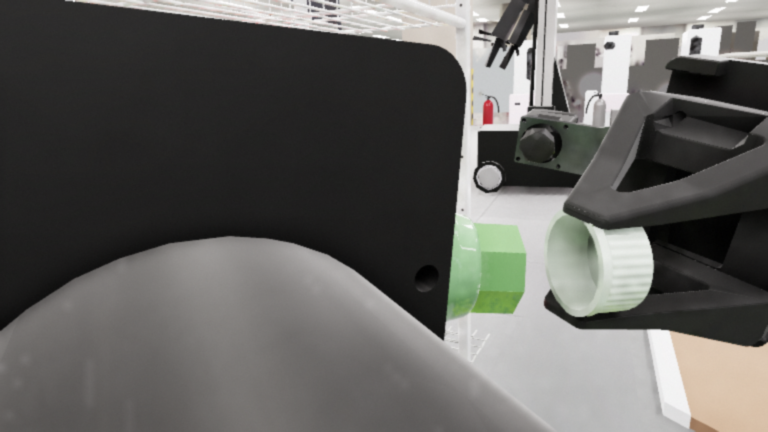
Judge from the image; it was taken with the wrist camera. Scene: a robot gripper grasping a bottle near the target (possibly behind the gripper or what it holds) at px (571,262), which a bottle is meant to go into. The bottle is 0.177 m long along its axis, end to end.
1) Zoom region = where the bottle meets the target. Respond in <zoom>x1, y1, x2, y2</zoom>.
<zoom>460, 150, 680, 370</zoom>
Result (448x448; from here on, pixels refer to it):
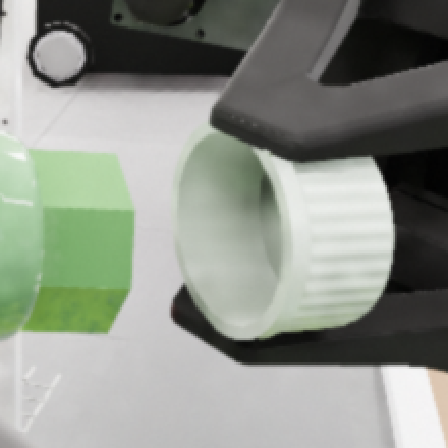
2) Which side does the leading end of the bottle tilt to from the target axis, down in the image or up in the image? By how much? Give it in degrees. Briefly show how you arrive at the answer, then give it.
Leading end at x=98, y=239
10 mm back along its center line: x=30, y=236
If it were straight, that would be at x=31, y=245
The difference has a component of 8.6 px up in the image
At about 7.1 px/mm, that's 8.6 / 7.1 = 1.2 mm
Its rear end leans asin(1.2 / 10) = 7° that way, so its leading end points down in the image
Answer: down, 7°
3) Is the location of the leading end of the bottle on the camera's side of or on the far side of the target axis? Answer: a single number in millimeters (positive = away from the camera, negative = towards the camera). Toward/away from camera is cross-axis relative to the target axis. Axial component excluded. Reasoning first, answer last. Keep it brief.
Leading end at x=98, y=239, target at x=226, y=228
Gap along the axis ≈ 19.7 mm
Pushed straight in, it lands at x=224, y=228
Its miss has a component of 1.7 px away from the camera
Scale that way ≈ 3.62 px/mm
Offset = 1.7 / 3.62 = 0.5 mm
Answer: 0.5
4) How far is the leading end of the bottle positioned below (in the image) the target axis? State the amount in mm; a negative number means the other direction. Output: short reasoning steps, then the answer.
Leading end at x=98, y=239, target at x=226, y=228
Gap along the axis ≈ 19.7 mm
Pushed straight in, it lands at x=224, y=228
Its miss has a component of 0.4 px up in the image
Scale that way ≈ 6.9 px/mm
Offset = 0.4 / 6.9 = 0.1 mm
Answer: -0.1
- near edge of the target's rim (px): x=283, y=223
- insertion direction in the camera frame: [0.98, -0.07, 0.16]
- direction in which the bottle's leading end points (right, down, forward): [0.99, 0.05, 0.12]
